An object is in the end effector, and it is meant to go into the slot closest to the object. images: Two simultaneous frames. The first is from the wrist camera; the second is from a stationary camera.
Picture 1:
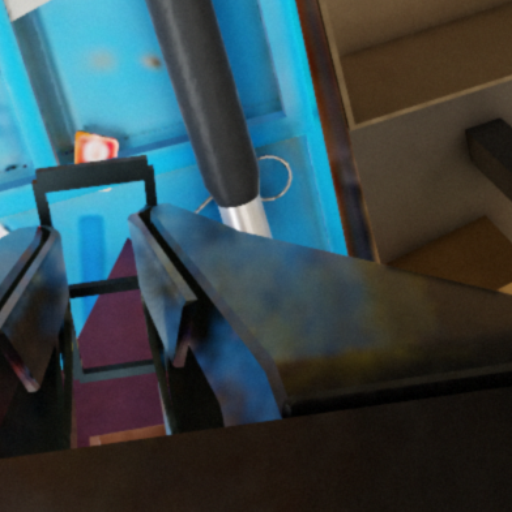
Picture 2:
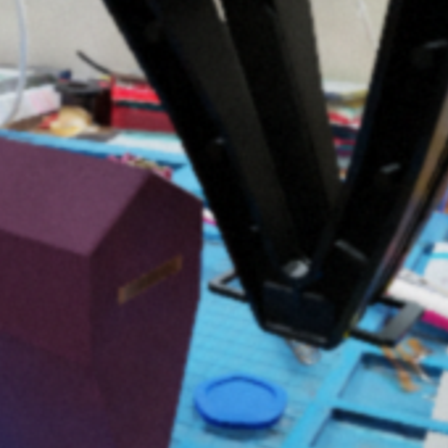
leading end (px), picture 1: x=124, y=374
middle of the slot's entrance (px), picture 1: x=152, y=432
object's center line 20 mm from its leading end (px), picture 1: x=105, y=250
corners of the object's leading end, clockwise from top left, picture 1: x=75, y=378, x=172, y=364, x=173, y=370, x=74, y=384
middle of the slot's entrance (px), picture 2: x=151, y=278
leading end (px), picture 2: x=227, y=273
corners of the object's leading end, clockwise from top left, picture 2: x=205, y=282, x=248, y=257, x=248, y=265, x=205, y=290
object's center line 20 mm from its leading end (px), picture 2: x=335, y=305
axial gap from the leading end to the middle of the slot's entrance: 14 mm
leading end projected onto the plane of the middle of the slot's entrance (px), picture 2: x=160, y=254
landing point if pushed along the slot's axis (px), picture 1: x=137, y=451

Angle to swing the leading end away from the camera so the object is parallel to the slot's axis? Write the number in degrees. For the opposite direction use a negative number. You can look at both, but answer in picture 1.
0

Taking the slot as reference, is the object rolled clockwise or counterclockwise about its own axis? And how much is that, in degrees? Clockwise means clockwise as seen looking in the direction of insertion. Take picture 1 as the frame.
1° clockwise

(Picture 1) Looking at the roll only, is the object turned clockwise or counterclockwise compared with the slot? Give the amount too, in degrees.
1° clockwise

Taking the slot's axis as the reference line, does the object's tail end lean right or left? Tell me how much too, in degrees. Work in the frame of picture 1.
1° right

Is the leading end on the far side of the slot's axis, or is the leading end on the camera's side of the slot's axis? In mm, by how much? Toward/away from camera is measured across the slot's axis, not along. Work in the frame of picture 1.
4 mm to the camera's side

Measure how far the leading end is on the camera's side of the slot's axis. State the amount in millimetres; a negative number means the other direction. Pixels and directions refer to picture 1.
+4
